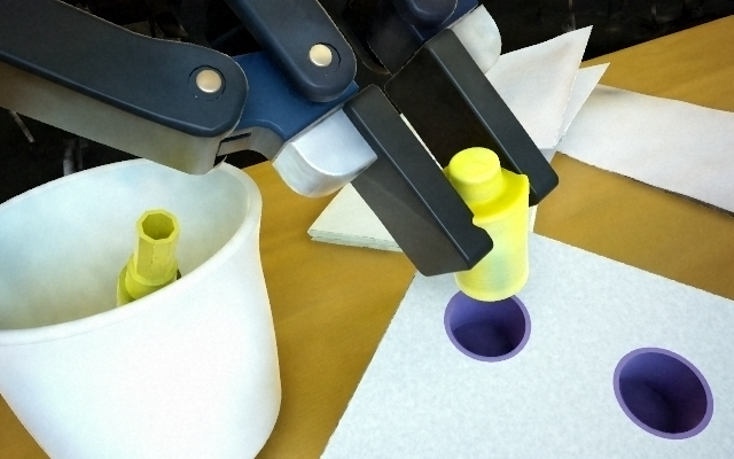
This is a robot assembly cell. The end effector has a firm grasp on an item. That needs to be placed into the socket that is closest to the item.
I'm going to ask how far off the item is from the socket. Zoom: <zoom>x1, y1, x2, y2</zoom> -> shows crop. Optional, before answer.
<zoom>380, 100, 700, 420</zoom>
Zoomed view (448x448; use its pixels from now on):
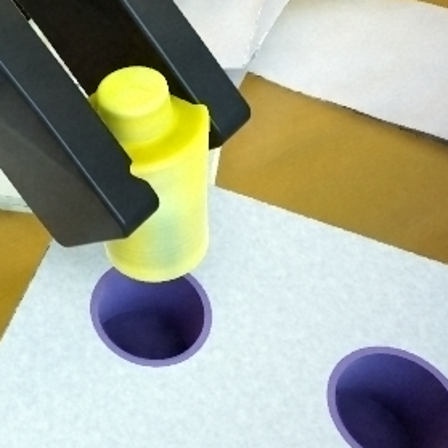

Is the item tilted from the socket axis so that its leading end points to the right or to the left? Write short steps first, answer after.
Leading end at (156, 241)
30 mm back along its center line: (132, 98)
If it were straight, that would be at (183, 118)
The difference has a component of 54.4 px to the left
At about 7.87 px/mm, that's 54.4 / 7.87 = 6.9 mm
Its rear end leans asin(6.9 / 30) = 13° that way, so its leading end points to the right
Final answer: right

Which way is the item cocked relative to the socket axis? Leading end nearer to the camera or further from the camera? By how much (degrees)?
5° nearer
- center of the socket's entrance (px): (150, 310)
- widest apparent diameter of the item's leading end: 103 px
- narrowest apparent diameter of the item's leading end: 79 px
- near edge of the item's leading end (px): (145, 282)
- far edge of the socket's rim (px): (160, 265)
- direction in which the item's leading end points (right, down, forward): [0.25, 0.68, 0.69]
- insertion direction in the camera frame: [0.06, 0.58, 0.81]

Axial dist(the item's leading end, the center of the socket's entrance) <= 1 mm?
no
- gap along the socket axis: 21.8 mm
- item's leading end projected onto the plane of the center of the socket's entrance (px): (142, 304)
